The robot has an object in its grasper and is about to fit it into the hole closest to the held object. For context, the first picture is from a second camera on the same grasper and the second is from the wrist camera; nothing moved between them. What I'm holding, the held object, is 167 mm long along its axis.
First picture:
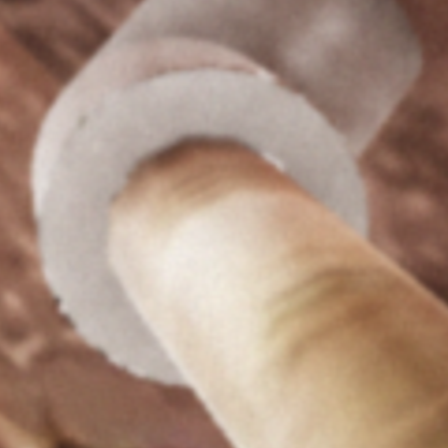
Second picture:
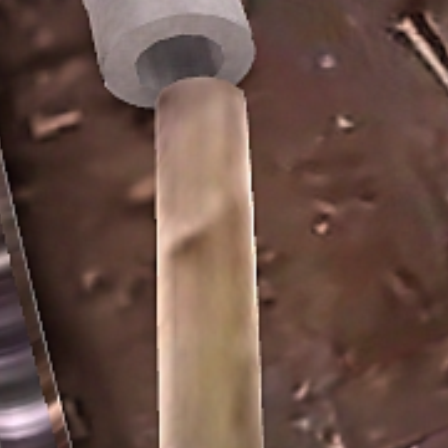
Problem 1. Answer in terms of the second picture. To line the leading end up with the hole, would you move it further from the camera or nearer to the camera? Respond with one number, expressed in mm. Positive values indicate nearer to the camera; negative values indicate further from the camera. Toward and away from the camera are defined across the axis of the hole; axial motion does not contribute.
0.6
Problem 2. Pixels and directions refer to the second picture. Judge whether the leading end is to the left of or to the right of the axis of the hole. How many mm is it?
Right, 2.2 mm
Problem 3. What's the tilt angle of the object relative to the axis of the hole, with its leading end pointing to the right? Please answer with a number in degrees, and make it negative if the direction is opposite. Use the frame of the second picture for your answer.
10
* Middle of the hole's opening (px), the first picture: (205, 229)
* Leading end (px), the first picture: (202, 231)
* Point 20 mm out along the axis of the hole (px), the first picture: (229, 267)
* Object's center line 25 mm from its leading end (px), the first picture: (277, 312)
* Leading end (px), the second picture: (201, 102)
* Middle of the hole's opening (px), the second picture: (179, 64)
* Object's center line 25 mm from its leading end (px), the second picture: (204, 204)
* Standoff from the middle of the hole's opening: 11.3 mm
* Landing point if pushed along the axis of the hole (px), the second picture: (190, 63)
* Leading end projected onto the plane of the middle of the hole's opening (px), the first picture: (191, 212)
